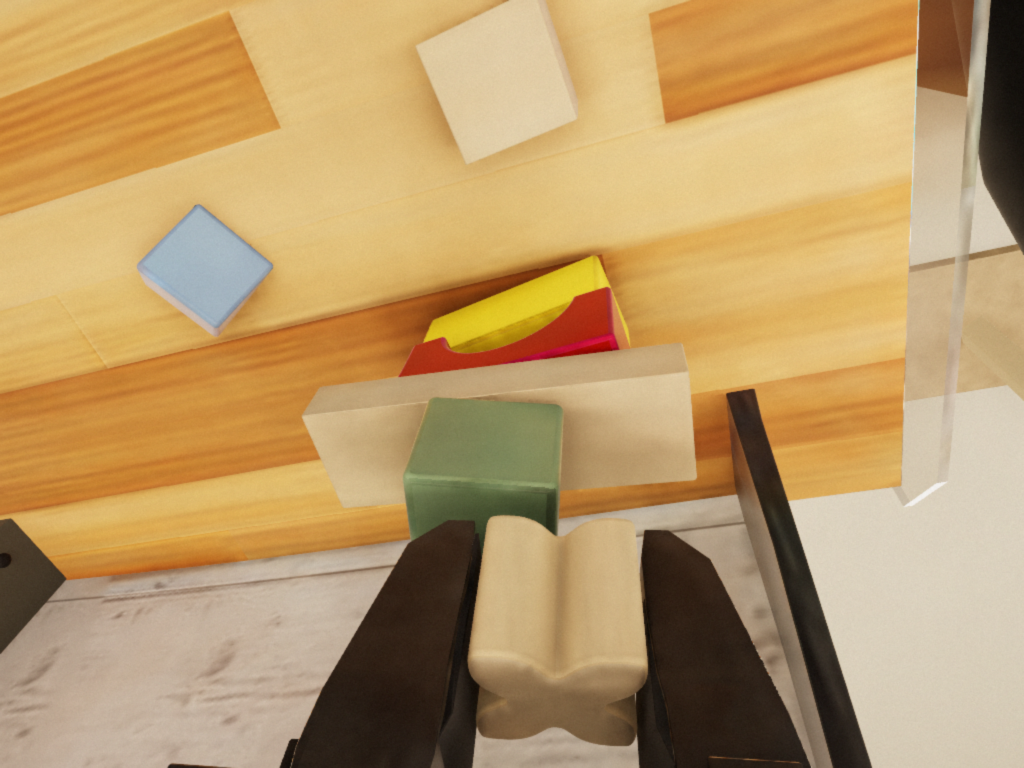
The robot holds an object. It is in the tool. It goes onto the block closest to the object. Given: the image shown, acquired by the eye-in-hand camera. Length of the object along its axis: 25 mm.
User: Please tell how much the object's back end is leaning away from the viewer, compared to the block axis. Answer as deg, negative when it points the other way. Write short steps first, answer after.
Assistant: If it were straight, the object would be seen about 48° from end-on
It's seen about 53° from end-on
Its back end leans 53 - 48 = 5° away from the viewer, so its leading end points toward the viewer
=> 5
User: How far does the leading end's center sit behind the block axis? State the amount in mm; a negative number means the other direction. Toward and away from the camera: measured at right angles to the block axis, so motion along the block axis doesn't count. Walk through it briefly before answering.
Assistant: Leading end at [559, 560], block at [481, 541]
Gap along the axis ≈ 8.9 mm
Pushed straight on, it lands at [561, 524]
Its miss has a component of 27.5 px toward the viewer
Scale that way ≈ 3.78 px/mm
Offset = 27.5 / 3.78 = 7.3 mm
=> -7.3
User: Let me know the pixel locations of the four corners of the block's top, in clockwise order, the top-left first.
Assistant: [401, 479], [558, 489], [553, 596], [415, 585]
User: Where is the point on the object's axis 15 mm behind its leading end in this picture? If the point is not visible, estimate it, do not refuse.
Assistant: [557, 640]
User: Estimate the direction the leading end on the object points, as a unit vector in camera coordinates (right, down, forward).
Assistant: [0.08, -0.60, 0.79]
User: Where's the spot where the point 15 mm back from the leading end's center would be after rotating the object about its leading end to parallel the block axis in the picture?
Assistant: [555, 635]
